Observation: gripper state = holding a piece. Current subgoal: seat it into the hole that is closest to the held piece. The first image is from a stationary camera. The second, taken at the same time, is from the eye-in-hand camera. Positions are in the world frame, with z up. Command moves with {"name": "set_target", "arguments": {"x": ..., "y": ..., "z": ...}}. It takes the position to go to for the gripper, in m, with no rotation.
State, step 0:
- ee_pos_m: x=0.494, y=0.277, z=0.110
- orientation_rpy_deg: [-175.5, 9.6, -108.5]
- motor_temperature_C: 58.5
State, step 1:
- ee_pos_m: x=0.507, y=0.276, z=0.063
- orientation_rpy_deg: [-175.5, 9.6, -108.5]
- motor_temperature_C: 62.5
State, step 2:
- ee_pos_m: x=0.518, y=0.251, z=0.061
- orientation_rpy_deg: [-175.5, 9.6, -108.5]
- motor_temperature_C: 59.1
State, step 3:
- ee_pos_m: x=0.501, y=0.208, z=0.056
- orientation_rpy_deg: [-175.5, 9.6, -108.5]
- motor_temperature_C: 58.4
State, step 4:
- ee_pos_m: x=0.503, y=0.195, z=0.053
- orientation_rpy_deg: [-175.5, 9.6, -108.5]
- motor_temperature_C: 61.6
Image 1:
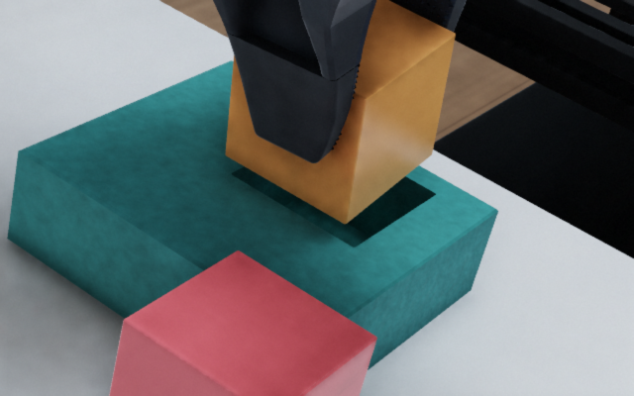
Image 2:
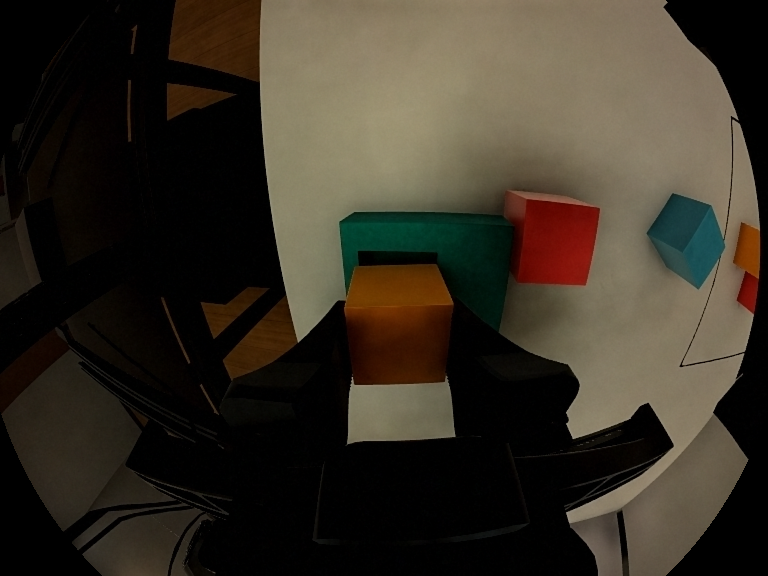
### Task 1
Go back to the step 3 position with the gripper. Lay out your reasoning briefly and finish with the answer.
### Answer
Now at x=0.503, y=0.195, z=0.053
Move by x=-0.002, y=0.013, z=0.003
x: 0.503 - 0.002 = 0.501
y: 0.195 + 0.013 = 0.208
z: 0.053 + 0.003 = 0.056
Answer: {"name": "set_target", "arguments": {"x": 0.501, "y": 0.208, "z": 0.056}}
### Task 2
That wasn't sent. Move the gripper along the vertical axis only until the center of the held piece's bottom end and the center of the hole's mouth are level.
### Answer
{"name": "set_target", "arguments": {"x": 0.503, "y": 0.195, "z": 0.046}}
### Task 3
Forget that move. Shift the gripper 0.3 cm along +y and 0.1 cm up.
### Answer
{"name": "set_target", "arguments": {"x": 0.503, "y": 0.198, "z": 0.054}}
